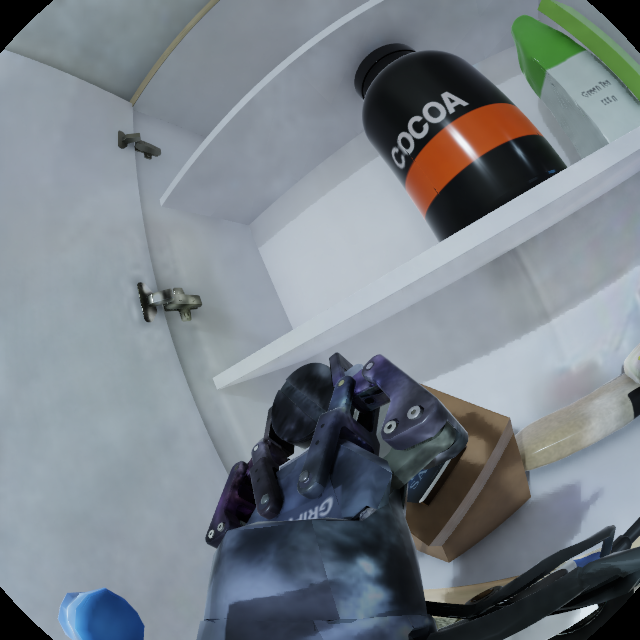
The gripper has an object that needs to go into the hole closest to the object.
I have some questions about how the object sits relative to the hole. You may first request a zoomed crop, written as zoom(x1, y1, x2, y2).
zoom(280, 300, 570, 590)
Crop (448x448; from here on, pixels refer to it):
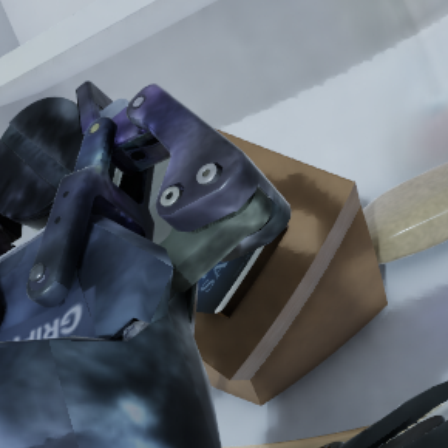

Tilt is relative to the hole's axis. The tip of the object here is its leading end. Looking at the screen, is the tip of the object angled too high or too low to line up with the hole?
Too high

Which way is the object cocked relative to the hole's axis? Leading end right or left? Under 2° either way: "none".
Right

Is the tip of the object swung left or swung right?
It's swung right.

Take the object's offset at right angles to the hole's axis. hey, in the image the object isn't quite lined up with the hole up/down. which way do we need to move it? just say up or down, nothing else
down

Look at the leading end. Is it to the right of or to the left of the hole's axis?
Left

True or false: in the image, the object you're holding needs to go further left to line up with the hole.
False
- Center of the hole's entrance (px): (217, 247)
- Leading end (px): (208, 243)
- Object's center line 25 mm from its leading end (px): (193, 235)
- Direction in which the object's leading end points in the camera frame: [0.65, 0.56, 0.52]
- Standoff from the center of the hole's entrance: 5.8 mm
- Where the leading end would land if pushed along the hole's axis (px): (211, 245)
